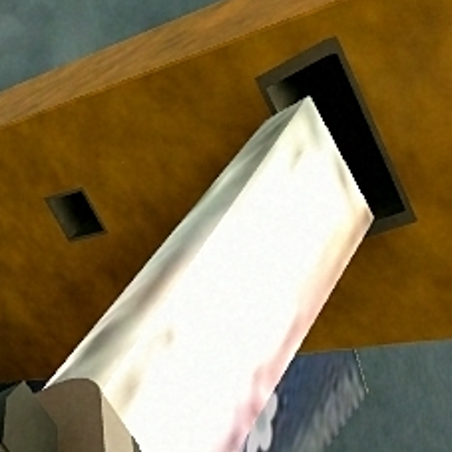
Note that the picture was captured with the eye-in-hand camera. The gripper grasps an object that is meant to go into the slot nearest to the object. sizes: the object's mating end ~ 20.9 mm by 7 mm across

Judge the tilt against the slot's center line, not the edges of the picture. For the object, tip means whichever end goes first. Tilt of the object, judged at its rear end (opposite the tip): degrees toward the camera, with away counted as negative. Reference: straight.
-8°
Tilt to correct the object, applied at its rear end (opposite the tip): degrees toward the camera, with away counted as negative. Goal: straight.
8°
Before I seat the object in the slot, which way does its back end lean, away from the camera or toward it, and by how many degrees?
Away from the camera, by 8 degrees.
